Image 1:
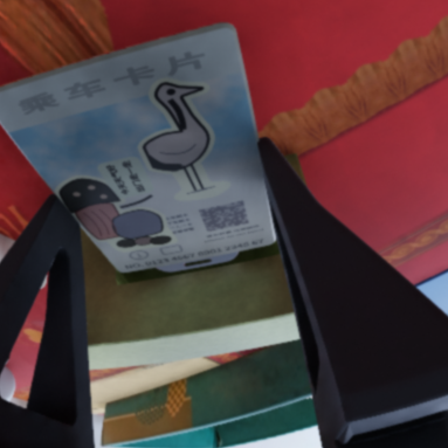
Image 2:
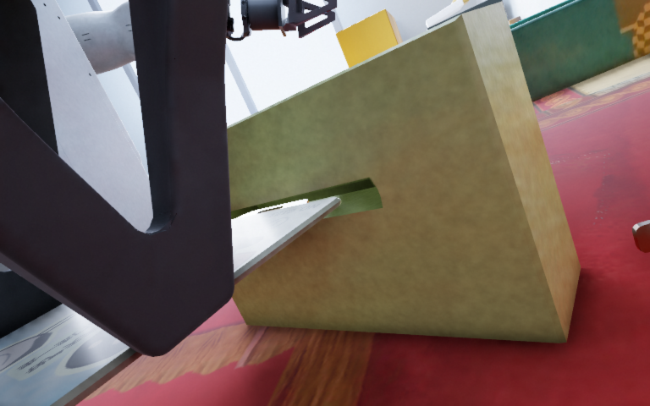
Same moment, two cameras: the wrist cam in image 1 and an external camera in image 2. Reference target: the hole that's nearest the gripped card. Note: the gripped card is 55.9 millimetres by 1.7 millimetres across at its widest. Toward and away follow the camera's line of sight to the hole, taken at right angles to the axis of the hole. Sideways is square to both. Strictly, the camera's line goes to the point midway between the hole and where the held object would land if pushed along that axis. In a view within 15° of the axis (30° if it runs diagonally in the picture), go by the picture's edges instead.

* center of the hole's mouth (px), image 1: [196, 261]
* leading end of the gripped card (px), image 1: [200, 266]
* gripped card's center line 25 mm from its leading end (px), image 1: [183, 232]
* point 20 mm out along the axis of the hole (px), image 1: [183, 233]
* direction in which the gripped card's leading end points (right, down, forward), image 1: [0.30, 0.63, 0.71]
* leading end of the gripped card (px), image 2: [278, 206]
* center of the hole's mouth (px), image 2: [284, 212]
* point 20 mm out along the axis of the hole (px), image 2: [232, 249]
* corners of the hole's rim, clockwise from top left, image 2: [214, 215], [372, 176], [385, 207], [225, 236]
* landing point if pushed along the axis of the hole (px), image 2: [278, 205]
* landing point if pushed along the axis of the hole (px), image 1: [200, 266]
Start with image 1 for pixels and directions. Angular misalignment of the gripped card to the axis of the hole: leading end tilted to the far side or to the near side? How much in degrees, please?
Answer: 2° to the far side
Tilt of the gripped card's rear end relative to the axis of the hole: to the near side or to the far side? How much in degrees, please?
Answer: 2° to the near side
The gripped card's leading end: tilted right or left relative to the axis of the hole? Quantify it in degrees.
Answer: 1° right
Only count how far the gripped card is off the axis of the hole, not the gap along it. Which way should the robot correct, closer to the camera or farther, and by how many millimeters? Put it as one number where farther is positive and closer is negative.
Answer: +2 mm
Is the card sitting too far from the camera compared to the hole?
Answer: No
